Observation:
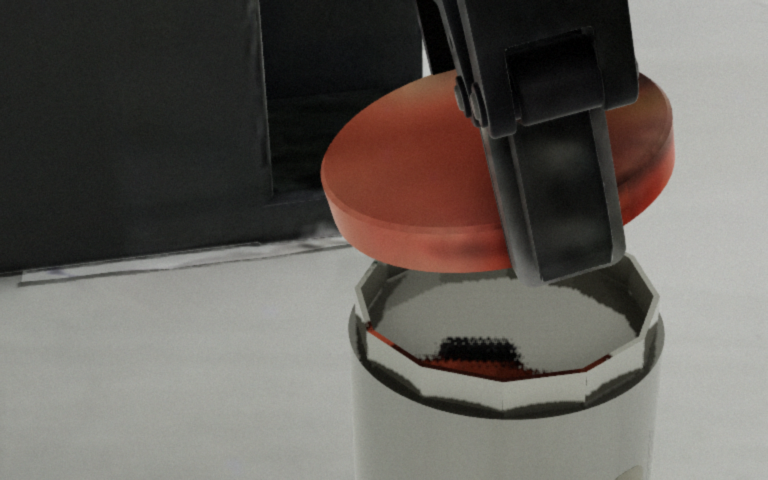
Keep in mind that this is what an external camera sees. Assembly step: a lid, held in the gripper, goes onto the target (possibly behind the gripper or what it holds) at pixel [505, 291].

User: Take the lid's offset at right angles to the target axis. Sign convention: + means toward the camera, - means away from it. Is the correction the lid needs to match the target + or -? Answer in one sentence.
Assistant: The correction is +.

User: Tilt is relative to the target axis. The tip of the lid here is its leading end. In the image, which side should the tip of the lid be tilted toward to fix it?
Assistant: Left

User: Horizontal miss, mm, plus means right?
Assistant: -1.7 mm

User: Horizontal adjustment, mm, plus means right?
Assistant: 1.7 mm

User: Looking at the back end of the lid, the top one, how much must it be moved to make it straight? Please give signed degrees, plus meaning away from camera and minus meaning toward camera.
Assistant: +2°

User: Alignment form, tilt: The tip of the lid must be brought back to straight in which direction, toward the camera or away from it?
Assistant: The tip must be brought back 2° toward the camera.

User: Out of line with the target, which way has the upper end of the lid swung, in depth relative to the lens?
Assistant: Toward the lens
